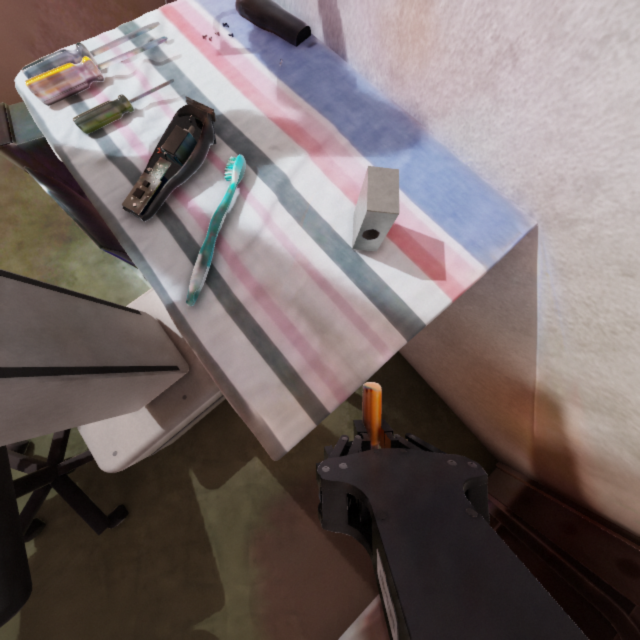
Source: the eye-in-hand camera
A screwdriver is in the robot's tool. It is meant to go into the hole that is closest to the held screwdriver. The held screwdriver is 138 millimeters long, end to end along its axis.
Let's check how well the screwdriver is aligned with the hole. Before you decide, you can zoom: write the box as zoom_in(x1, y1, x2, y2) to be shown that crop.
zoom_in(230, 170, 590, 530)
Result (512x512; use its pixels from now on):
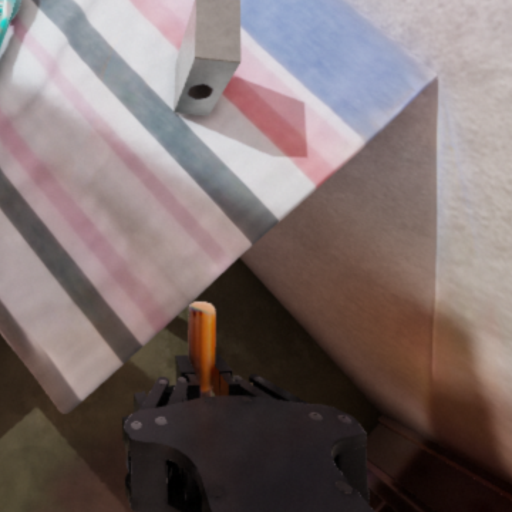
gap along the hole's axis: 138.2 mm
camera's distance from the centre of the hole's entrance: 22.1 cm
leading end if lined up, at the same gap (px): [195, 302]
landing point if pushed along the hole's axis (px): [205, 89]

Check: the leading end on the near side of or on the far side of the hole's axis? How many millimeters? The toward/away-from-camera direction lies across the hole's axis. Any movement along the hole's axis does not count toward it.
2.0 mm to the near side

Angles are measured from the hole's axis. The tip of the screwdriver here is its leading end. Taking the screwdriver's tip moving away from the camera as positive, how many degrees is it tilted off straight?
-15°

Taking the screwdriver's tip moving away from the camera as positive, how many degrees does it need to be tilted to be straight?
15°
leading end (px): [201, 303]
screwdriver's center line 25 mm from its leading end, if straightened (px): [201, 350]
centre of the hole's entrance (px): [200, 92]
